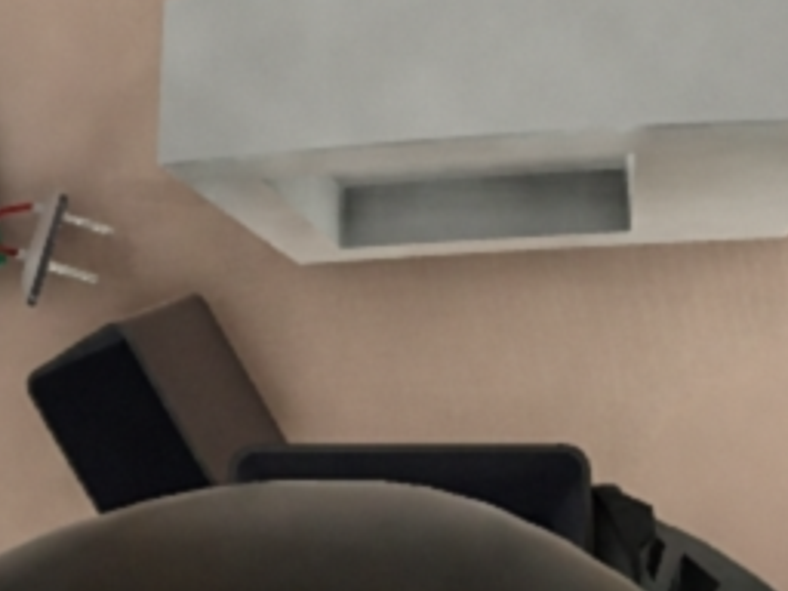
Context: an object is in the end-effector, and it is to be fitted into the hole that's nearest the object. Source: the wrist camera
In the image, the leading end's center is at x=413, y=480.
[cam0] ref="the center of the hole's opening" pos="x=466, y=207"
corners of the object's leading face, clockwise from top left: x=234, y=443, x=584, y=442, x=553, y=508, x=281, y=508
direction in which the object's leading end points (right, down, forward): [0.00, -0.95, 0.32]
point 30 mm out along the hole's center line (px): x=472, y=371
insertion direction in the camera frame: [-0.03, -0.99, 0.11]
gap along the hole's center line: 48.9 mm
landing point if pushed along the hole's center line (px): x=405, y=202

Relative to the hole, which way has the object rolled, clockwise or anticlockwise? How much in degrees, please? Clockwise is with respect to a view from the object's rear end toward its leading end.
clockwise, 9°

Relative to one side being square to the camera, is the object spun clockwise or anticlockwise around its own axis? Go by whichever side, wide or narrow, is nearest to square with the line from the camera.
anticlockwise

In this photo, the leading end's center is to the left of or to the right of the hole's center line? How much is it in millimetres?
left, 10.8 mm

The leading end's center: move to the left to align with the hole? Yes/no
no

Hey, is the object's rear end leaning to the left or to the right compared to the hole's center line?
left

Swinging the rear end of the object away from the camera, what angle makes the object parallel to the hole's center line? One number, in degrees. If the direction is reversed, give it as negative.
12

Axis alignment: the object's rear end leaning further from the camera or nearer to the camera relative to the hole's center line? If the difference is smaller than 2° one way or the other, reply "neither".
nearer
